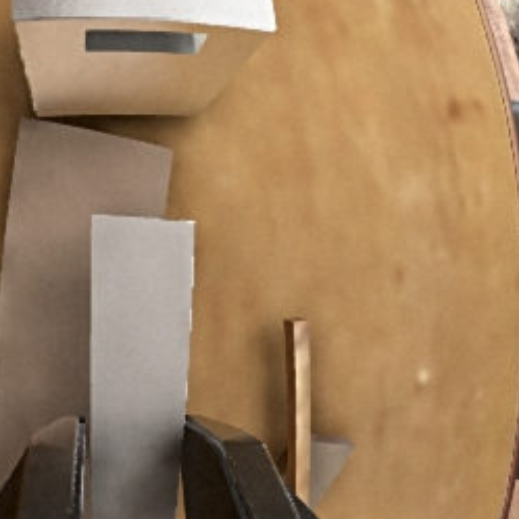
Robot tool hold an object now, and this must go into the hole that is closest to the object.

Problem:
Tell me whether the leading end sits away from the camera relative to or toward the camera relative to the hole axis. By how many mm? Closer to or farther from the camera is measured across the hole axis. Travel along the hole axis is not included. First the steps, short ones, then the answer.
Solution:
Leading end at (143, 217), hole at (144, 41)
Gap along the axis ≈ 34.0 mm
Pushed straight in, it lands at (137, 61)
Its miss has a component of 19.1 px away from the camera
Scale that way ≈ 1.97 px/mm
Offset = 19.1 / 1.97 = 9.7 mm
=> Away, 9.7 mm
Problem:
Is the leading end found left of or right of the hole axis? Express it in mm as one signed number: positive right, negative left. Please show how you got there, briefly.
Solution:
Leading end at (143, 217), hole at (144, 41)
Gap along the axis ≈ 34.0 mm
Pushed straight in, it lands at (137, 61)
Its miss has a component of 8.4 px left
Scale that way ≈ 5.08 px/mm
Offset = 8.4 / 5.08 = 1.7 mm
=> -1.7
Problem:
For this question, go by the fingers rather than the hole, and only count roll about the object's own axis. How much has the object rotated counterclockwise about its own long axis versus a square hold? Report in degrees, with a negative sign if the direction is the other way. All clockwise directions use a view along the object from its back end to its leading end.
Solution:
8
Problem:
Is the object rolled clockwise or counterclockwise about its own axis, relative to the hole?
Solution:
Counterclockwise
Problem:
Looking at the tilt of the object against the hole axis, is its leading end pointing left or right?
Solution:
Right
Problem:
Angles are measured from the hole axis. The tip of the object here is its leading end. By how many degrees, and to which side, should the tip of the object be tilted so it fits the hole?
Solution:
3° to the left
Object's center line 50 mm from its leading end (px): (133, 454)
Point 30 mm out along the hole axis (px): (151, 191)
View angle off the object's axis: 85 degrees
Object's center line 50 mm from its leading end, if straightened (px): (146, 455)
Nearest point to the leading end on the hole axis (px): (152, 212)
